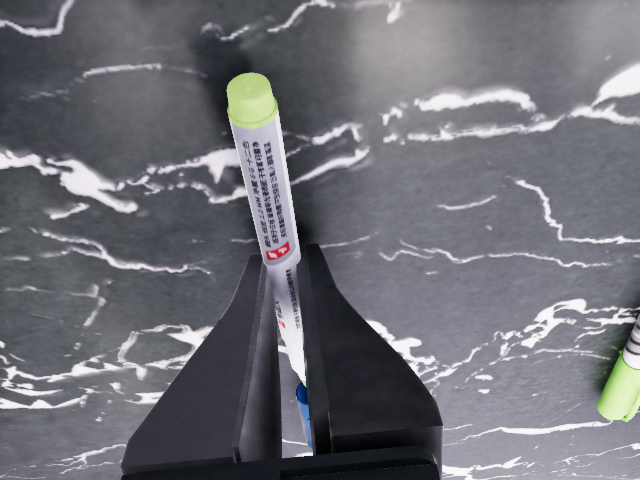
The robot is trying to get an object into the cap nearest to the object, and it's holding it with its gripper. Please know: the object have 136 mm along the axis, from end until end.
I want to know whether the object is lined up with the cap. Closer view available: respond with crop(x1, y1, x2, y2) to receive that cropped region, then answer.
crop(260, 330, 360, 430)
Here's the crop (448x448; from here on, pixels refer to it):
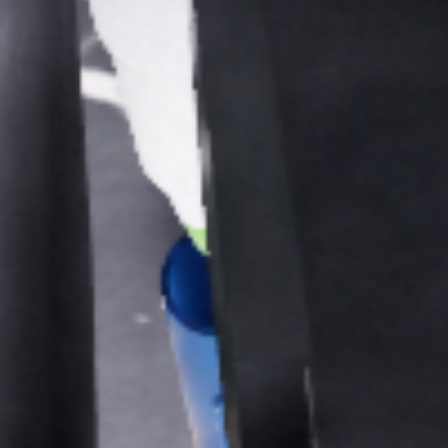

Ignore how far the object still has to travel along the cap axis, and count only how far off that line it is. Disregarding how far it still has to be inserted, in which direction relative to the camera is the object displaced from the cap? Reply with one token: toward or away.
toward

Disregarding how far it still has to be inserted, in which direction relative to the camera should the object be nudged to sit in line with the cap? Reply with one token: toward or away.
away

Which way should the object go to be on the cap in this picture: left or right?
right

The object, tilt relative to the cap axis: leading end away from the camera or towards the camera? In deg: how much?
2 degrees away

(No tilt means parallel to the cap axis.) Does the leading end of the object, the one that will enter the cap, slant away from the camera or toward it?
away

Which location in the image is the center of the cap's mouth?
(225, 276)

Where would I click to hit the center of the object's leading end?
(211, 249)

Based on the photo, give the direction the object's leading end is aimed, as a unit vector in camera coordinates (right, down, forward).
[0.08, 0.61, 0.79]

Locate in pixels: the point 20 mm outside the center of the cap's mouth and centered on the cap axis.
(198, 155)

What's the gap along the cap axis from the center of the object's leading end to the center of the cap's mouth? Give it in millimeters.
10 mm

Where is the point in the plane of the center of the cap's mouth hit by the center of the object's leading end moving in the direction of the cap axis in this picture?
(224, 305)
